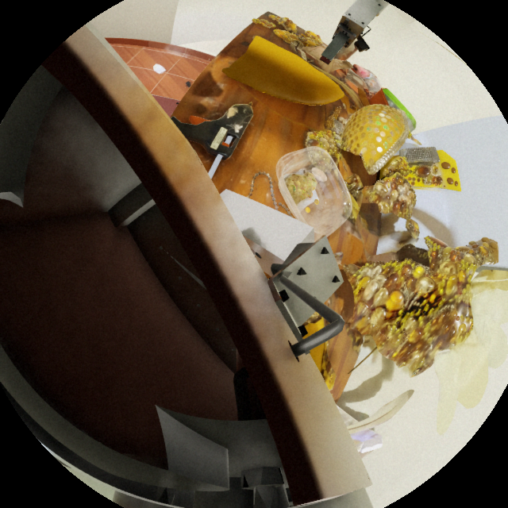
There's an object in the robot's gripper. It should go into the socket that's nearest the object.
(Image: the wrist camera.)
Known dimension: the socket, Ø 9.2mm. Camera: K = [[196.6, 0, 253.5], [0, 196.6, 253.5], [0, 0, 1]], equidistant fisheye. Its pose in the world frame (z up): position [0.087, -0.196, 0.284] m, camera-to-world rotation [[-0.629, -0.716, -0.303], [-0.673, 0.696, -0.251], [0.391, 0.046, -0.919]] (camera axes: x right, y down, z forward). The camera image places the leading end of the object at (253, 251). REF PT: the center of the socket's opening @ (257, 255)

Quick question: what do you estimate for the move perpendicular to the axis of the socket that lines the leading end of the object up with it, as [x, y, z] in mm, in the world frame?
[-5.6, 0.0, 0.7]

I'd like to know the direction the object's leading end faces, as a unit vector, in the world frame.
[-0.21, -0.96, -0.17]
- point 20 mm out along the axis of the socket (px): (243, 270)
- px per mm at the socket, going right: 1.0
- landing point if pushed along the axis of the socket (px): (253, 250)
